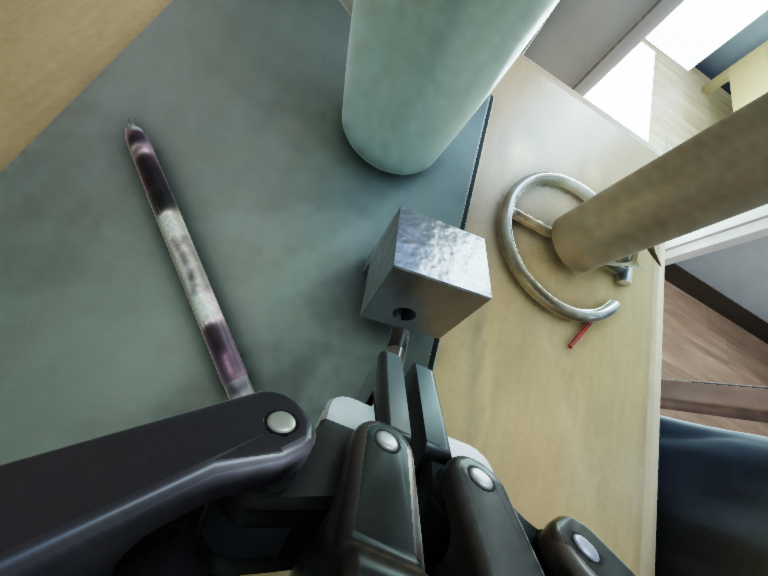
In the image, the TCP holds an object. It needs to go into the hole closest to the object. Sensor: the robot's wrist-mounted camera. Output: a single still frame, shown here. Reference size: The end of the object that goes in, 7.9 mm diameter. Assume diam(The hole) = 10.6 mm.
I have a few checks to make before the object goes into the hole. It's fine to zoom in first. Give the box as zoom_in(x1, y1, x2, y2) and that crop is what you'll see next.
zoom_in(350, 270, 450, 370)
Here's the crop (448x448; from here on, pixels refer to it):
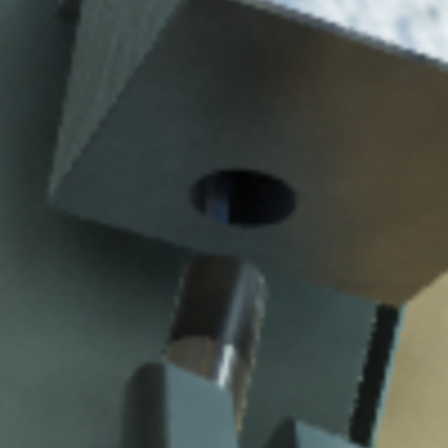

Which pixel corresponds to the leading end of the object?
(225, 275)

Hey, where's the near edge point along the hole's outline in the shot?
(246, 169)

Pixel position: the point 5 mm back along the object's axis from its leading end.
(216, 317)

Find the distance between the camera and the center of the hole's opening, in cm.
13.0 cm

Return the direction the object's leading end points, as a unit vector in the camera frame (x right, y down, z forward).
[0.21, -0.64, 0.74]

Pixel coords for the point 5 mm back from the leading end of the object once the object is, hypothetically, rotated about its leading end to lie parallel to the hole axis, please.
(221, 325)

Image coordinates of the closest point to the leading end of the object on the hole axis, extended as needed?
(236, 284)

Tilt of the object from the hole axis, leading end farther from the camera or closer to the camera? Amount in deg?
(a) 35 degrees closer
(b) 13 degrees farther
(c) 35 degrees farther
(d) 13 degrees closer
b

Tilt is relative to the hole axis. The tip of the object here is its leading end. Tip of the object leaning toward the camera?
No

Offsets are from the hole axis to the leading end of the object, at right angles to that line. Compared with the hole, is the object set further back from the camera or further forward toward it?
Further forward

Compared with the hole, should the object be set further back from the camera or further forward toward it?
Further back

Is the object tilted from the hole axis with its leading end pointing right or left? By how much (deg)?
6 degrees right

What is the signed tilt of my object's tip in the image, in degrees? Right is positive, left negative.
6°
